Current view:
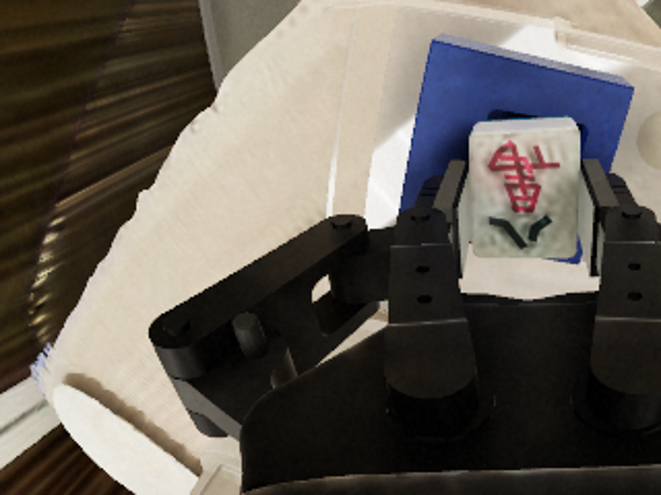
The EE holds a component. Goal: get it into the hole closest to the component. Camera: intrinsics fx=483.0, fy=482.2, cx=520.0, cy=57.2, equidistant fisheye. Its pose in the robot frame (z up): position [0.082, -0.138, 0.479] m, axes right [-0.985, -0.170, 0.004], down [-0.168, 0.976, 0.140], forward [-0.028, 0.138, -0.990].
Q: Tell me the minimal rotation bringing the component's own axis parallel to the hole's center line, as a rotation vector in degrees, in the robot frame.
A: [-3, -1, 0]
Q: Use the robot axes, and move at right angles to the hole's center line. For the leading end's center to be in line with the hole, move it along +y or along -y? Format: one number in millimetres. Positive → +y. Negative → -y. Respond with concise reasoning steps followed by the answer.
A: Move right ≈ 0.4 mm, along [-0.98, -0.20, 0.00]
Move farther from the camera ≈ 0.0 mm, along [-0.20, 0.98, 0.00]
y: 0.4 × -0.2 + 0.0 × 0.98 = -0.1 mm
Final answer: -0.1
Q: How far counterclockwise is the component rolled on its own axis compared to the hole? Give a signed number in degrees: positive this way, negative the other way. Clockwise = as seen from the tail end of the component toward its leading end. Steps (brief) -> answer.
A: Across its leading end, its midline runs from (474, 177) to (572, 177)
Matched to the hole, that would run from (476, 166) to (571, 187)
So it's rolled about 14° counterclockwise
Final answer: +14
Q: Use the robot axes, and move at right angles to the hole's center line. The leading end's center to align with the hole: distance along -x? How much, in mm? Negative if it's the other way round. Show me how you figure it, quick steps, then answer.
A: Move right ≈ 0.4 mm, along [-0.98, -0.20, 0.00]
Move farther from the camera ≈ 0.0 mm, along [-0.20, 0.98, 0.00]
x: 0.4 × -0.98 + 0.0 × -0.2 = -0.4 mm
Final answer: +0.4
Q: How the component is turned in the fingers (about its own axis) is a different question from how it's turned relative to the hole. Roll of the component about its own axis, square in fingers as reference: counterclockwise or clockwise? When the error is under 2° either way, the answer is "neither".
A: neither
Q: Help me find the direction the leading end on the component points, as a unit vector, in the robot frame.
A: [-0.01, 0.05, -1.00]
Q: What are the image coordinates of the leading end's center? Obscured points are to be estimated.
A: (523, 177)
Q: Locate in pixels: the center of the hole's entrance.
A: (525, 175)
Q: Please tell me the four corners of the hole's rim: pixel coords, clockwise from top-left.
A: (490, 103), (590, 126), (556, 240), (463, 220)
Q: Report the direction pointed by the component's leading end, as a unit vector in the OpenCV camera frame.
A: [0.00, -0.09, 1.00]
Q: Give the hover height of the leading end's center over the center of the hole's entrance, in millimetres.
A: 1.8
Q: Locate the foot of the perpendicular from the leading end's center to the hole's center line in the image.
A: (525, 177)
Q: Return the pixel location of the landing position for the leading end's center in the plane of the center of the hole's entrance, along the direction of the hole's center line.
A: (523, 175)
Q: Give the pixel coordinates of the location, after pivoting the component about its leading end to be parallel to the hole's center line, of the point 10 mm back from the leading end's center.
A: (524, 189)
